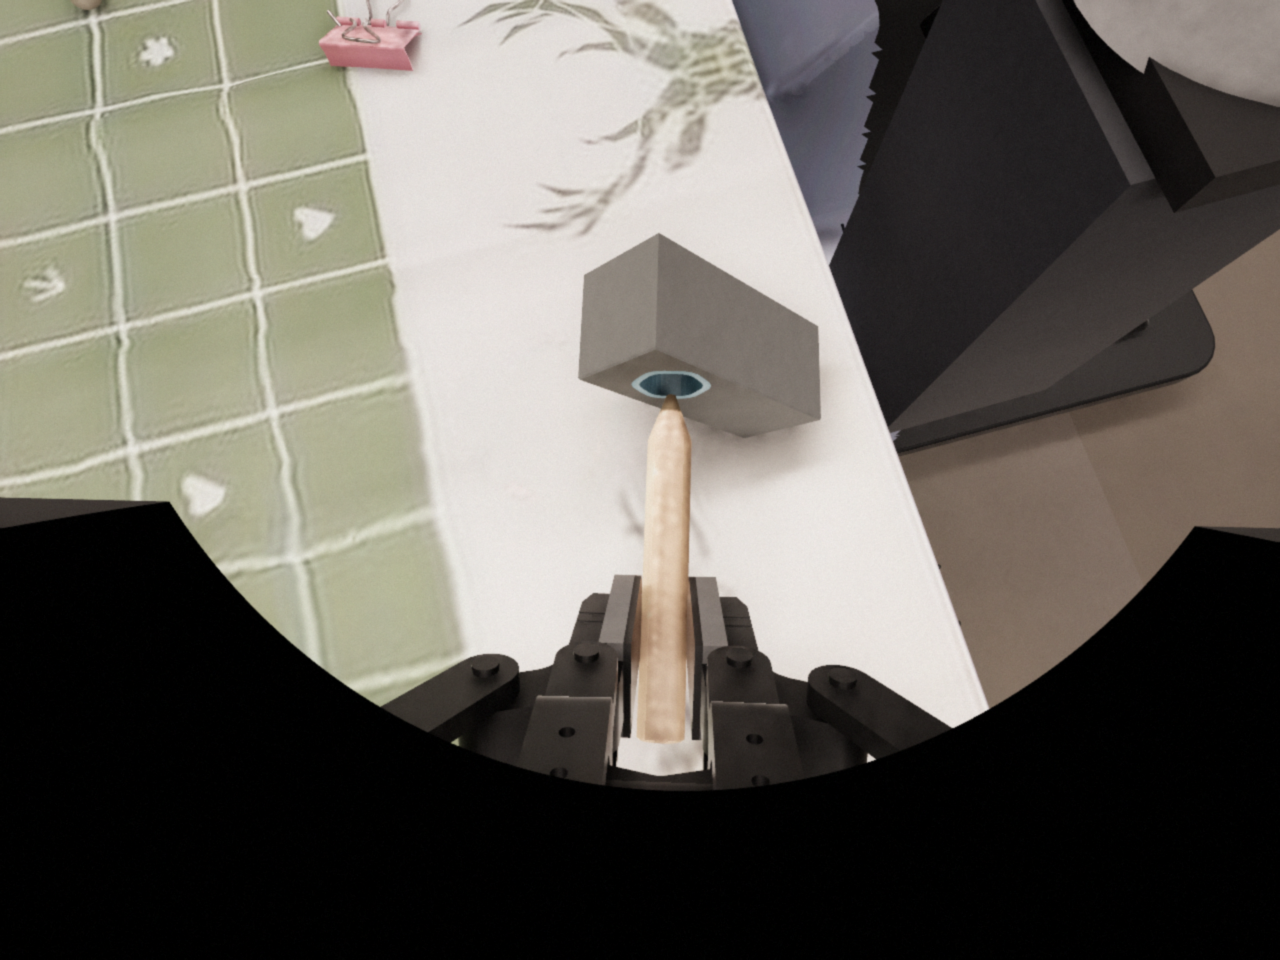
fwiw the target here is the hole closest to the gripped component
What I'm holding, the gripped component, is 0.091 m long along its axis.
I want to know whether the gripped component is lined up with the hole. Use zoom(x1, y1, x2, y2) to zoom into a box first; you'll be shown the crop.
zoom(550, 330, 760, 540)
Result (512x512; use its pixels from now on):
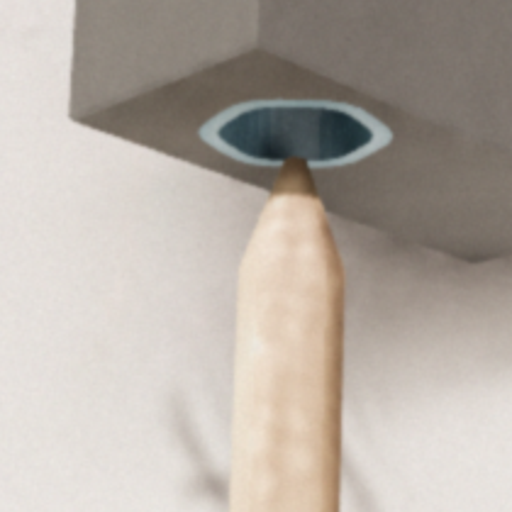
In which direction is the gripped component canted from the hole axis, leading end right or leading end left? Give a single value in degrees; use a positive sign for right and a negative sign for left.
0
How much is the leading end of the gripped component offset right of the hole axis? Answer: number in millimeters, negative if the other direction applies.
0.1
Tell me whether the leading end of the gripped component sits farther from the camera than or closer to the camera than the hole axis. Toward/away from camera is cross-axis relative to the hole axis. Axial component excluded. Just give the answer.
farther
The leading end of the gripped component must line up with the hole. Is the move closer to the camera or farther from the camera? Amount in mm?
closer, 2.8 mm
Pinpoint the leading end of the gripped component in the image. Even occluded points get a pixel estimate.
x=295, y=160
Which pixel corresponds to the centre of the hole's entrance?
x=295, y=135
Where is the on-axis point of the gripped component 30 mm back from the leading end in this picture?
x=287, y=418
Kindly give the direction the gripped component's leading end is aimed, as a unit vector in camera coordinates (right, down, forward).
[0.04, -0.97, 0.23]
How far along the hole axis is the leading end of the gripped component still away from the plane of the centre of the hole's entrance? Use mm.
2.0 mm
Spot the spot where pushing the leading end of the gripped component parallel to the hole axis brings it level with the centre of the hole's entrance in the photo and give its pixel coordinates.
x=295, y=144
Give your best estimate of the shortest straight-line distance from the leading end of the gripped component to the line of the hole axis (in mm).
2.8 mm
